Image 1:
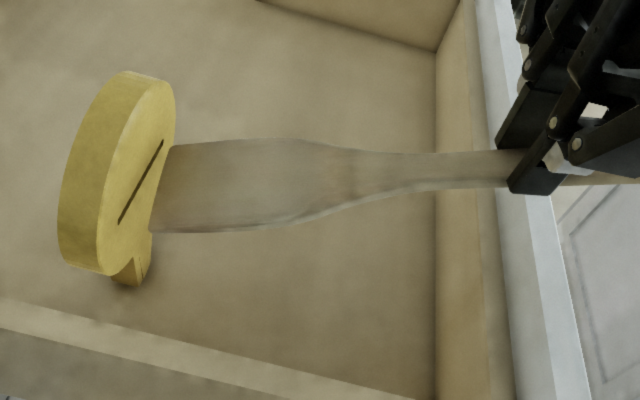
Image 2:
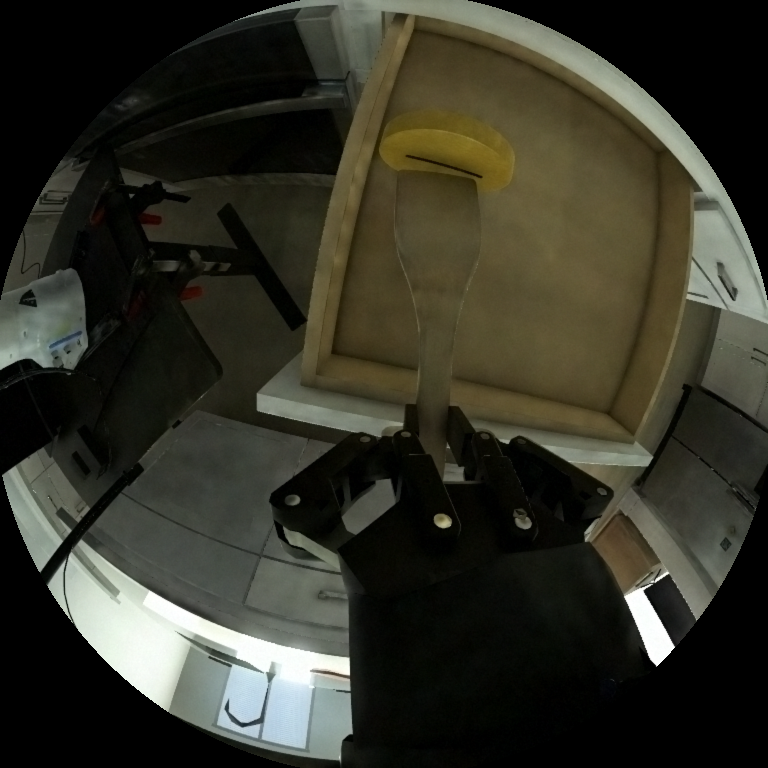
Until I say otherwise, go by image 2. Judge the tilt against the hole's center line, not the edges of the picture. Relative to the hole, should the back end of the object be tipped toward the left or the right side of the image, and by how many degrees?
Toward the left side, 10 degrees

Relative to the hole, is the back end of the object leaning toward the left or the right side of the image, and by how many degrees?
Toward the right side, 10 degrees

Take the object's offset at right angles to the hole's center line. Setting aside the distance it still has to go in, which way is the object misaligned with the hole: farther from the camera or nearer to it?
Nearer

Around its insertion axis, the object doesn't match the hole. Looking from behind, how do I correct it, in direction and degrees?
Clockwise by 2°

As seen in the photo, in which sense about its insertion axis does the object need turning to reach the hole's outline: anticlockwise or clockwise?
clockwise

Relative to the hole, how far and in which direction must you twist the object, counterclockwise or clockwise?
Twist it 2° clockwise.

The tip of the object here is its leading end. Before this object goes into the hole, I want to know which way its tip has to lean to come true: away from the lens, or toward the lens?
Toward the lens

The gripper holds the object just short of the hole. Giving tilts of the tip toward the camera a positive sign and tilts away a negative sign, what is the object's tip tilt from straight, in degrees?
-17°

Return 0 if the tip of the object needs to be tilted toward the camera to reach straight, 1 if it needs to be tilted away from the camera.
0

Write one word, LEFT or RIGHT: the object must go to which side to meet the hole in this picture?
RIGHT

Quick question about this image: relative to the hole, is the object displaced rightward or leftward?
It's displaced leftward.
